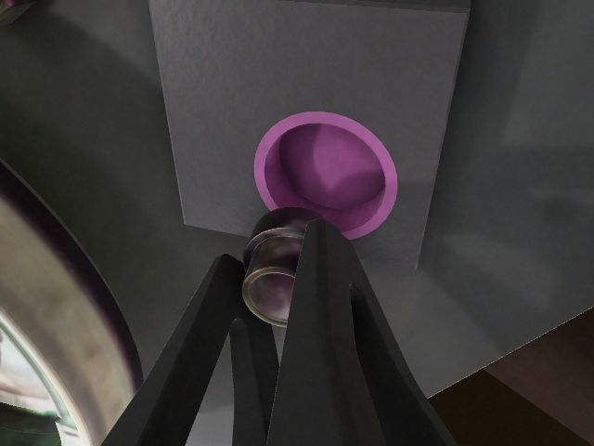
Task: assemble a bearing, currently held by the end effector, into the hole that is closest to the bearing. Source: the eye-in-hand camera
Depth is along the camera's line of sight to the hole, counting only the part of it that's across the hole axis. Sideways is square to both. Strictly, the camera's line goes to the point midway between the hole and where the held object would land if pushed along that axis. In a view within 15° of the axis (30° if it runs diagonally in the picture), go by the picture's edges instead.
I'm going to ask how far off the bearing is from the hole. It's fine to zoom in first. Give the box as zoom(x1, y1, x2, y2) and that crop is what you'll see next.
zoom(190, 50, 500, 360)
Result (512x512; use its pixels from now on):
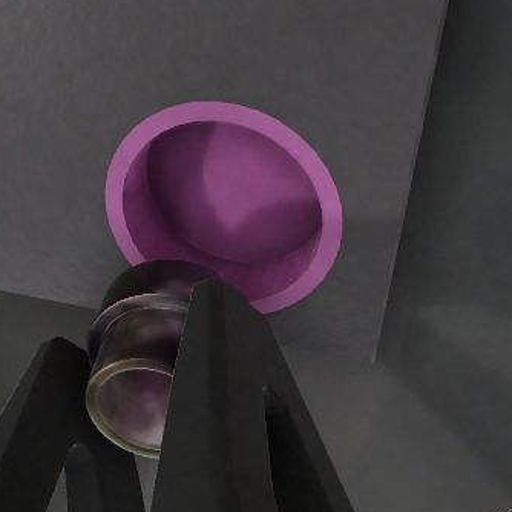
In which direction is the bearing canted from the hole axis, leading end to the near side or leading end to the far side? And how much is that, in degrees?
far side, 2 deg
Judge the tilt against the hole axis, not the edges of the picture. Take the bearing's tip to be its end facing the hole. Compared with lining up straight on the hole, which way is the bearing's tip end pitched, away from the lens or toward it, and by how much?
Away from the lens, 2°
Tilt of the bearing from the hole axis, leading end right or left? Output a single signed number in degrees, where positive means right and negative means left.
-4
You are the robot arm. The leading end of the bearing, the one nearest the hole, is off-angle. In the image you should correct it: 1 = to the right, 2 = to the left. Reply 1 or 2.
1
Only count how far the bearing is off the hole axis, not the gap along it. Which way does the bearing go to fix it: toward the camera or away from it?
Toward the camera, 17 mm.
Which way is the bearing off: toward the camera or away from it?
Away from the camera, 17 mm.
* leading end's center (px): [179, 324]
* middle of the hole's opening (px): [219, 217]
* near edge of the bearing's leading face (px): [208, 264]
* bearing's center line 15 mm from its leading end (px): [157, 391]
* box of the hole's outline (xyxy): [122, 120, 322, 302]
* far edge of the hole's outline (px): [184, 290]
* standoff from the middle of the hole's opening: 5 mm
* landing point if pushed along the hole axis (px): [189, 304]
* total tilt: 5 deg
